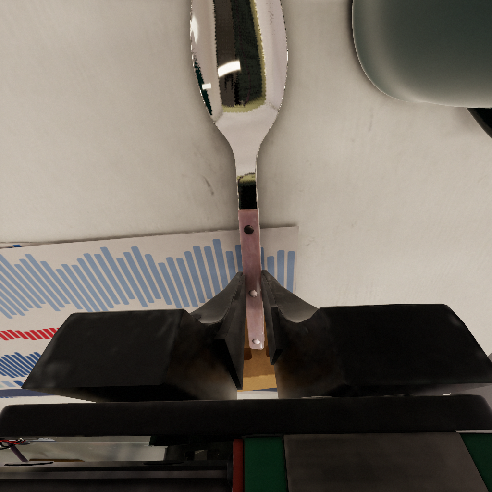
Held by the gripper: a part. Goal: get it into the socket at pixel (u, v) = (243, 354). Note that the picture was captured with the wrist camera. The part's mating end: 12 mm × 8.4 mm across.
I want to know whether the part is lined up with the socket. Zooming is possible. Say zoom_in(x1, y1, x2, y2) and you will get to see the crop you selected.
zoom_in(200, 300, 300, 400)
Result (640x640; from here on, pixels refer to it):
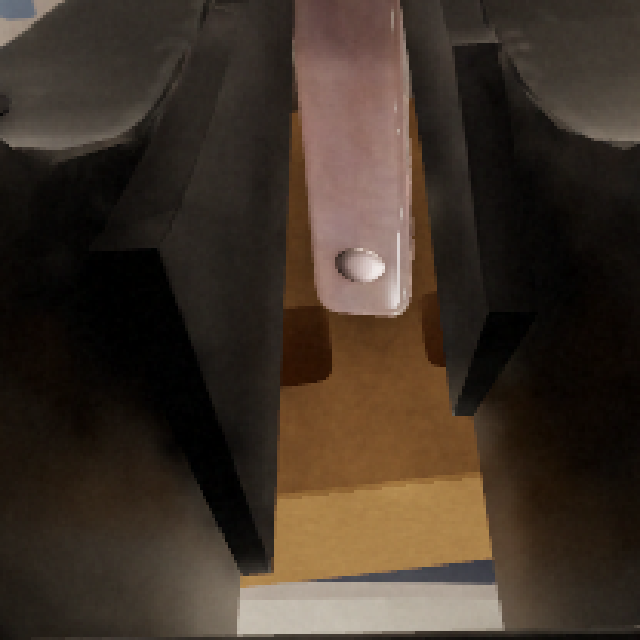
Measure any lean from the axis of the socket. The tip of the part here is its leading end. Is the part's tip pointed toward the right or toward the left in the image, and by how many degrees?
Toward the left, 3°
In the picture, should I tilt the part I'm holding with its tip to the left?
No
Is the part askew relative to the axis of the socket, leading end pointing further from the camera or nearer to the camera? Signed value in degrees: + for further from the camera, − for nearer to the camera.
-8
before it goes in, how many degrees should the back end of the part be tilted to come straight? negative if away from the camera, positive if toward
+8°
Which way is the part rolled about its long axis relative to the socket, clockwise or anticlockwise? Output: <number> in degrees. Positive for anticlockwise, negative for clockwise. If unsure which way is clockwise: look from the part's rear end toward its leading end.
-11
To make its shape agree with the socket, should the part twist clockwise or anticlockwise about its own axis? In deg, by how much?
Anticlockwise, 11 degrees
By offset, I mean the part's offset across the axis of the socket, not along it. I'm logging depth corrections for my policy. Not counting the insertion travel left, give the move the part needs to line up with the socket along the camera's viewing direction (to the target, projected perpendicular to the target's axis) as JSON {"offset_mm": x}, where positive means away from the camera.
{"offset_mm": 2.1}
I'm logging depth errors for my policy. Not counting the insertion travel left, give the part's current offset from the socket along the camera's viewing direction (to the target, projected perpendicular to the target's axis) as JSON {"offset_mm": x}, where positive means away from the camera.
{"offset_mm": -2.1}
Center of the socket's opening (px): [277, 347]
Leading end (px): [367, 299]
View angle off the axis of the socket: 30 degrees
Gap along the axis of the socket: 11.0 mm
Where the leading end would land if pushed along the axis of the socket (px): [372, 346]
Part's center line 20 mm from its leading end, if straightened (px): [356, 205]
